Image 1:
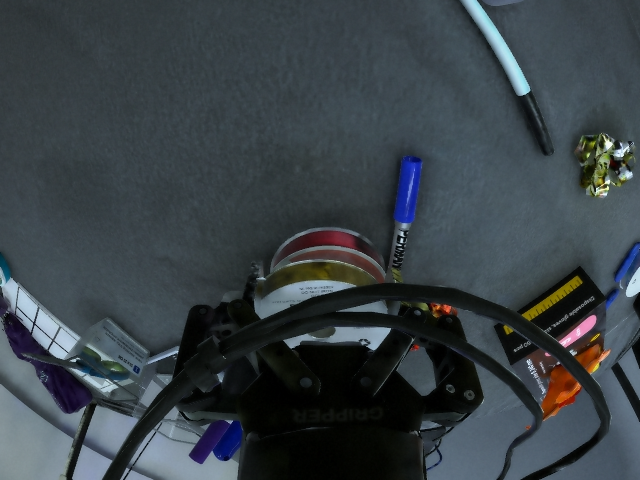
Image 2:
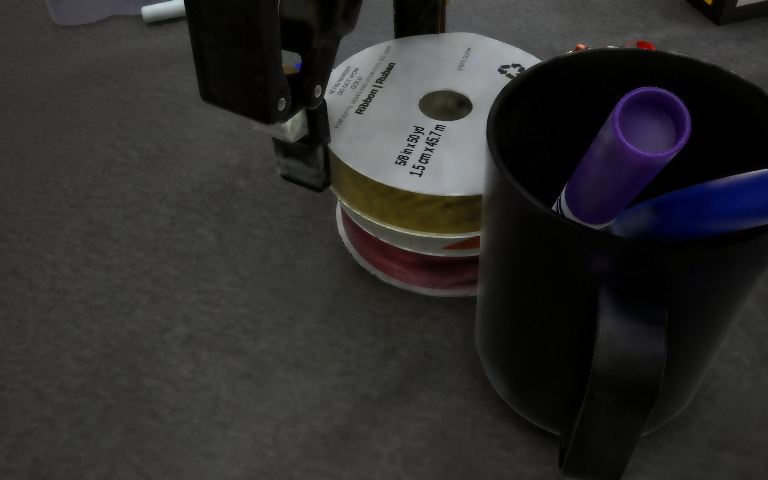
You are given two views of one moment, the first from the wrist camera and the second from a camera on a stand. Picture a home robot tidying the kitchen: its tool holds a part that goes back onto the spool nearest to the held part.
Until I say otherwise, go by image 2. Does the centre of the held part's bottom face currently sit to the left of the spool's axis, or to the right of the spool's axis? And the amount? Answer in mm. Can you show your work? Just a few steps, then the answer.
Leading end at (441,148), spool at (449,165)
Gap along the axis ≈ 13.2 mm
Pushed straight on, it lands at (441,173)
Its miss has a component of 8.1 px left
Scale that way ≈ 2.42 px/mm
Offset = 8.1 / 2.42 = 3.3 mm
So: Left, 3.3 mm
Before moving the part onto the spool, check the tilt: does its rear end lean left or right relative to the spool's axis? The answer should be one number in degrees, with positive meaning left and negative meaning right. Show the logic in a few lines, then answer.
Leading end at (441,148)
20 mm back along its center line: (444,107)
If it were straight, that would be at (442,107)
The difference has a component of 2.0 px right
At about 2.64 px/mm, that's 2.0 / 2.64 = 0.8 mm
Its rear end leans asin(0.8 / 20) = 2° that way, so its leading end points left
So: -2
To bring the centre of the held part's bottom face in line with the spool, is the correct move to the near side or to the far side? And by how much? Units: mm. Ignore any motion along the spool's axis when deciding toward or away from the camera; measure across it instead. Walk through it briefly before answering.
Image 2: leading end at (441,148), spool at (449,165)
Image 1: leading end at (320,308), spool at (327,297)
Let g be the gap along the axis, d the offset away from image 2's camera, and s the offset to the right in image 2
s ≈ -3.3 mm
In image 2 it looks 6.8 mm out along the axis: 0.75 g + 0.66 d = 6.8
In image 1 it looks -5.5 mm across the axis (right is positive): 0.93 d + 0.36 s = -5.5
Solving: g = 13.1 mm, d = -4.6 mm
So: Far side, 4.6 mm
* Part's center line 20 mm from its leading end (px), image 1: (319,330)
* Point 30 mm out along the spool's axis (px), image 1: (327,327)
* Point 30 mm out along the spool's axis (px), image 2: (451,107)
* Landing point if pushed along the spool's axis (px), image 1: (320,296)
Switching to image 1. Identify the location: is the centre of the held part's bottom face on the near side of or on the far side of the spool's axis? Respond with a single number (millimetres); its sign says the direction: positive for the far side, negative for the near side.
-1.3
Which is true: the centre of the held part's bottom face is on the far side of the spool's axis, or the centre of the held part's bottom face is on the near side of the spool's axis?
Near side
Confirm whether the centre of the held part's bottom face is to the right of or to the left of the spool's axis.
Left
